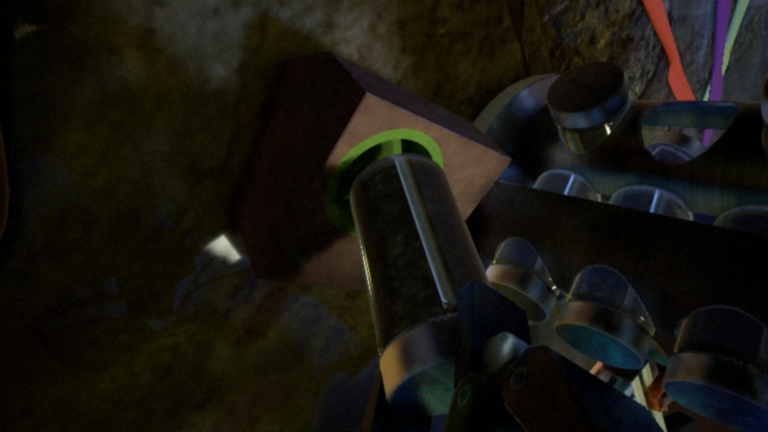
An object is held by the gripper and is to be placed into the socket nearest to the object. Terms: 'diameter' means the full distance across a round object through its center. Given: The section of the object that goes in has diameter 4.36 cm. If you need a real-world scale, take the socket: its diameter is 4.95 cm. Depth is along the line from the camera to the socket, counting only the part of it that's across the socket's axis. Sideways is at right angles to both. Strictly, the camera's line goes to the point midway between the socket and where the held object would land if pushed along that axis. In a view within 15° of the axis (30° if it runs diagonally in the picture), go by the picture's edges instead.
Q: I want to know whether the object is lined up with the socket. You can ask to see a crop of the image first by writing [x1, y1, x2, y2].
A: [250, 2, 680, 432]
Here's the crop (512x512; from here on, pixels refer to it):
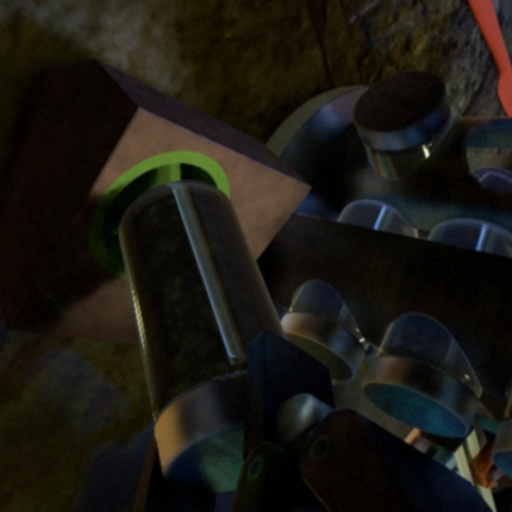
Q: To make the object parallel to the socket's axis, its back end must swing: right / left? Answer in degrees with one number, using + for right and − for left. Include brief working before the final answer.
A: Leading end at (175, 222)
50 mm back along its center line: (208, 331)
If it were straight, that would be at (246, 314)
The difference has a component of 40.5 px left
At about 3.2 px/mm, that's 40.5 / 3.2 = 12.7 mm
Its back end leans asin(12.7 / 50) = 15° that way, so its leading end points right
Answer: +15
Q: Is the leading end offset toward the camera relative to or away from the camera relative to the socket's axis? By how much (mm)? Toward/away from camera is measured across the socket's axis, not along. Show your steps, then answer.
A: Leading end at (175, 222), socket at (162, 219)
Gap along the axis ≈ 7.0 mm
Pushed straight in, it lands at (167, 211)
Its miss has a component of 3.0 px toward the camera
Scale that way ≈ 1.83 px/mm
Offset = 3.0 / 1.83 = 1.6 mm
Answer: Toward, 1.6 mm
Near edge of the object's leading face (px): (150, 186)
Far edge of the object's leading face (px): (198, 253)
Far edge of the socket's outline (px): (187, 252)
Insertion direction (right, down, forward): [-0.42, -0.62, 0.66]
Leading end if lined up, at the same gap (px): (170, 230)
